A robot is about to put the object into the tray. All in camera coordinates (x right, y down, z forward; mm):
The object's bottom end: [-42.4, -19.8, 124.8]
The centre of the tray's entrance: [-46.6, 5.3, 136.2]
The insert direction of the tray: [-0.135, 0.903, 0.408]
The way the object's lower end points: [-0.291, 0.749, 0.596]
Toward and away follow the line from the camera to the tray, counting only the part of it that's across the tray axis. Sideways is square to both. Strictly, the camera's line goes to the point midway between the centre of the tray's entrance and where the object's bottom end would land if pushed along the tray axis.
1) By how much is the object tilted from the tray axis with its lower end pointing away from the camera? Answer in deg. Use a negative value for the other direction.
16
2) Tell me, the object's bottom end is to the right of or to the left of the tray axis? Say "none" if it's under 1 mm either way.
none
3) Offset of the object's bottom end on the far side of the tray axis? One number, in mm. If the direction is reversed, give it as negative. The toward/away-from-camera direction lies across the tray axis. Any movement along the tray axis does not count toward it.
0
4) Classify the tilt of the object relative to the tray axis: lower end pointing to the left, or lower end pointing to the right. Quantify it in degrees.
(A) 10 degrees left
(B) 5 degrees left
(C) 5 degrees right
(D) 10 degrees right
B
